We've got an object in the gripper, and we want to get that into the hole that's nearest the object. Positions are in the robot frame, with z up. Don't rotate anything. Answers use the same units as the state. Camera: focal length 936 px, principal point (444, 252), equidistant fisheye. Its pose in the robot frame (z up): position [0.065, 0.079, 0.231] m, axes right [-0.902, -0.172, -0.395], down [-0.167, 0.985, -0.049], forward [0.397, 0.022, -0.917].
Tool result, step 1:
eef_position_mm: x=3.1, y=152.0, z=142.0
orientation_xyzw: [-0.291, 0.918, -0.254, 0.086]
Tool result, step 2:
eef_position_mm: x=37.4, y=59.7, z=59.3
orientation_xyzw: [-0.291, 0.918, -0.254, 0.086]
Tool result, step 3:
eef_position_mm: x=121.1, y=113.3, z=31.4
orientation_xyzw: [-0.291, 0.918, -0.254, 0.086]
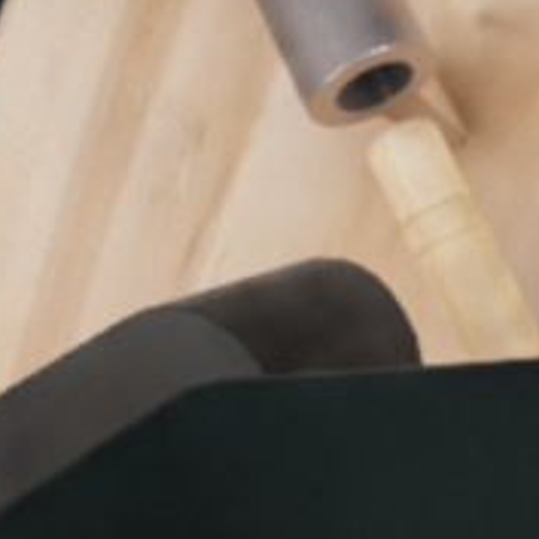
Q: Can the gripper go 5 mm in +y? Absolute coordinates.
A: x=121.1, y=118.3, z=31.4
